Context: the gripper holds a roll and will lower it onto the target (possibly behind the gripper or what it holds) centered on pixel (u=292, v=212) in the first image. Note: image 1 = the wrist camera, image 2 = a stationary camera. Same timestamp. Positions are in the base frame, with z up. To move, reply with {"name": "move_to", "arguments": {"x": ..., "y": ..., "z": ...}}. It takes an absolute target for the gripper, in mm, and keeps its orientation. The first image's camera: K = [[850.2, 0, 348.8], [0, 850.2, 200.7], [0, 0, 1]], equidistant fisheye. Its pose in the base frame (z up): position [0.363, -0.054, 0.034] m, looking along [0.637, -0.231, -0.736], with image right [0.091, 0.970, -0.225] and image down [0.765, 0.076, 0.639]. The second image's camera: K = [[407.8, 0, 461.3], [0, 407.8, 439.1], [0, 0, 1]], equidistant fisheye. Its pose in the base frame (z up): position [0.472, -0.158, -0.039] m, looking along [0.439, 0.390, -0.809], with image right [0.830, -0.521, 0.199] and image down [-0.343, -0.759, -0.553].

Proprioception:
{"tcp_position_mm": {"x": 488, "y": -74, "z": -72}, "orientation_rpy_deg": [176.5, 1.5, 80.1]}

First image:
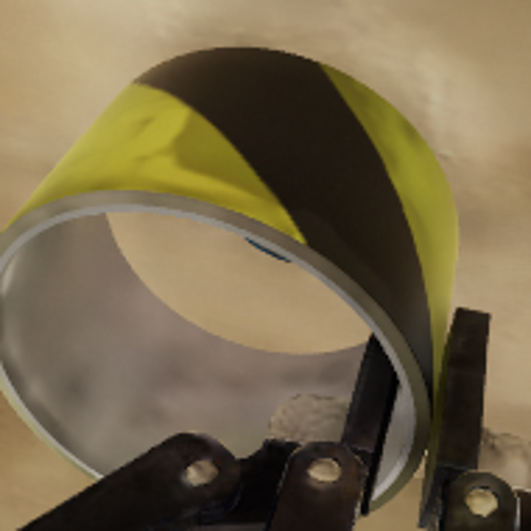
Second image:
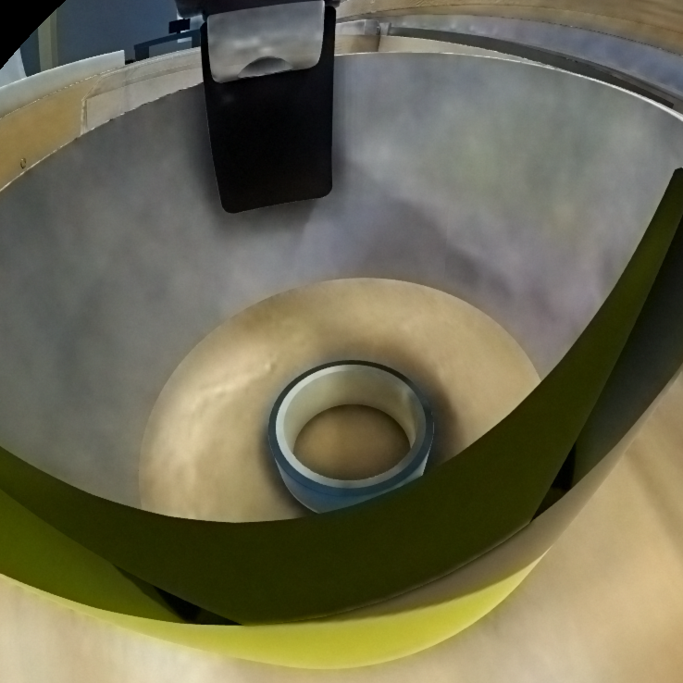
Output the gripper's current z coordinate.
-72
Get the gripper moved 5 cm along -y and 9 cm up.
{"name": "move_to", "arguments": {"x": 488, "y": -124, "z": 18}}
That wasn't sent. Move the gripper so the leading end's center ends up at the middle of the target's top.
{"name": "move_to", "arguments": {"x": 493, "y": -71, "z": -83}}
